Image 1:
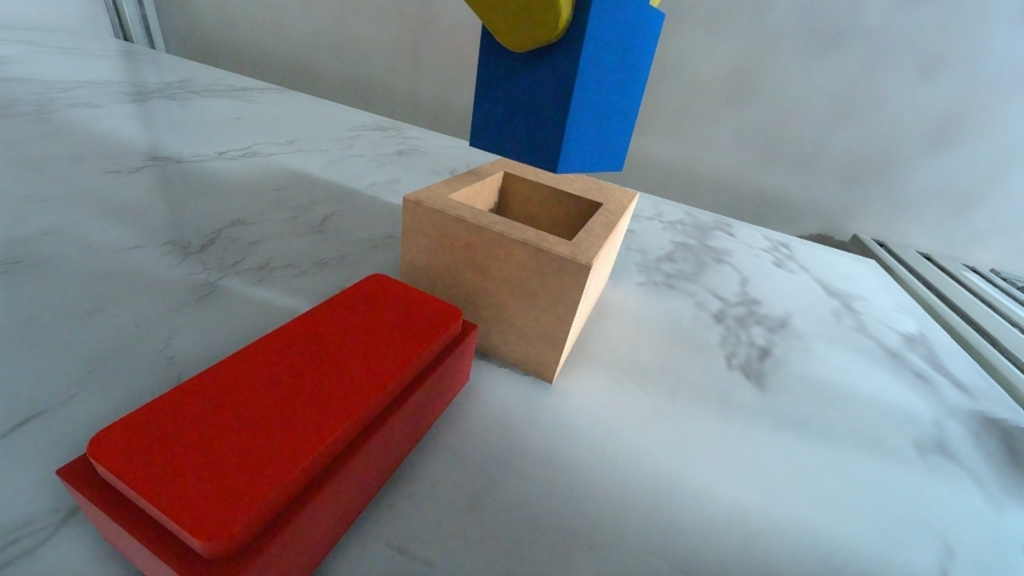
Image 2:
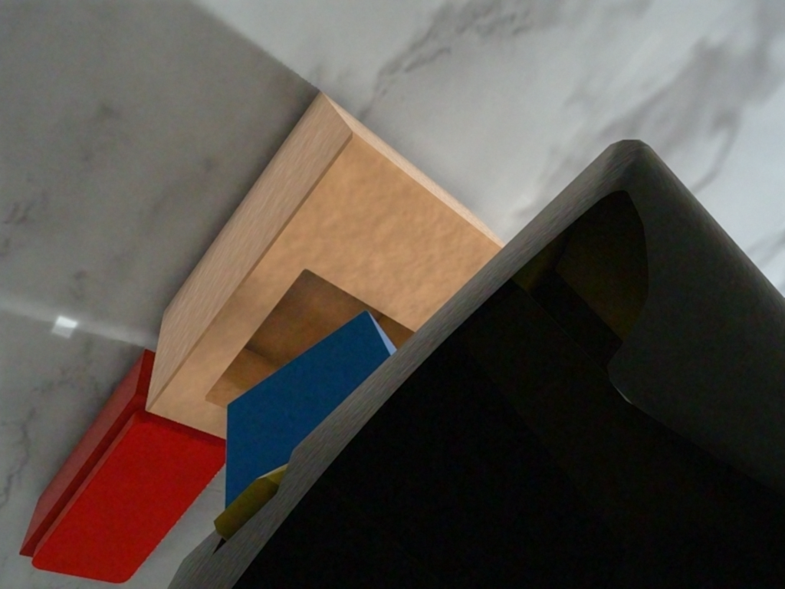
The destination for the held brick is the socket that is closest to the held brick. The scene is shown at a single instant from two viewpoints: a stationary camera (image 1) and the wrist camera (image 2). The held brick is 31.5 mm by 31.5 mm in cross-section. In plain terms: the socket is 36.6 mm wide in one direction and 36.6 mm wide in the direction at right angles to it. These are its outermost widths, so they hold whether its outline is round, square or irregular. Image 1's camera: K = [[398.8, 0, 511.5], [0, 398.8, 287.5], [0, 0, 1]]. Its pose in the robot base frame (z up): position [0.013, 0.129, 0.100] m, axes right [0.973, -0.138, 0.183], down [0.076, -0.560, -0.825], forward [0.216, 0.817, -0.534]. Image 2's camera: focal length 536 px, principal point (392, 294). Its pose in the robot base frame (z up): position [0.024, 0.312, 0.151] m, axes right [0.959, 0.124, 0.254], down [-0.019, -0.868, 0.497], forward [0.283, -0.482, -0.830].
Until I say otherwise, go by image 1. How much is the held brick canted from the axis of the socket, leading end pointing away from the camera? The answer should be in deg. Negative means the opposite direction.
-6

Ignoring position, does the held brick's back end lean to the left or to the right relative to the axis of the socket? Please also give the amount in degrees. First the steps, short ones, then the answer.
Leading end at (546, 159)
30 mm back along its center line: (570, 35)
If it were straight, that would be at (575, 35)
The difference has a component of 4.5 px to the left
At about 4.08 px/mm, that's 4.5 / 4.08 = 1.1 mm
Its back end leans asin(1.1 / 30) = 2° that way, so its leading end points to the right
=> Left, 2°

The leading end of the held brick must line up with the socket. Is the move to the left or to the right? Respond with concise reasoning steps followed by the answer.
Leading end at (546, 159), socket at (531, 200)
Gap along the axis ≈ 12.5 mm
Pushed straight in, it lands at (537, 201)
Its miss has a component of 5.5 px to the right
Scale that way ≈ 3.35 px/mm
Offset = 5.5 / 3.35 = 1.6 mm
=> Left

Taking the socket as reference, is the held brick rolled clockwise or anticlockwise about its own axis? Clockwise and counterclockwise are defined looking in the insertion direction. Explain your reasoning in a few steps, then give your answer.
Across its leading end, its midline runs from (507, 147) to (593, 173)
Matched to the socket, that would run from (496, 147) to (601, 171)
So it's rolled about 20° clockwise
=> Clockwise
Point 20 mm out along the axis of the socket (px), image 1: (547, 130)
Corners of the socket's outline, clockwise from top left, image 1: (446, 196), (503, 170), (604, 203), (570, 241)
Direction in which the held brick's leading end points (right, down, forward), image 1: [-0.16, 0.88, 0.44]
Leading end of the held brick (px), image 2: (342, 409)
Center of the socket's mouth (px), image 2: (324, 371)
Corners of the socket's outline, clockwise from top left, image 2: (304, 267), (437, 345), (340, 453), (202, 399)
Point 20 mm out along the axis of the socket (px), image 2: (340, 437)
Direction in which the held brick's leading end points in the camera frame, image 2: [-0.26, -0.40, 0.88]
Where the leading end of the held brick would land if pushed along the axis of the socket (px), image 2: (332, 371)

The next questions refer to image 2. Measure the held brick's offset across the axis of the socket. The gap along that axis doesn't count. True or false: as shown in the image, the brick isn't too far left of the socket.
True

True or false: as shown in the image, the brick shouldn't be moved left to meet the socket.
False
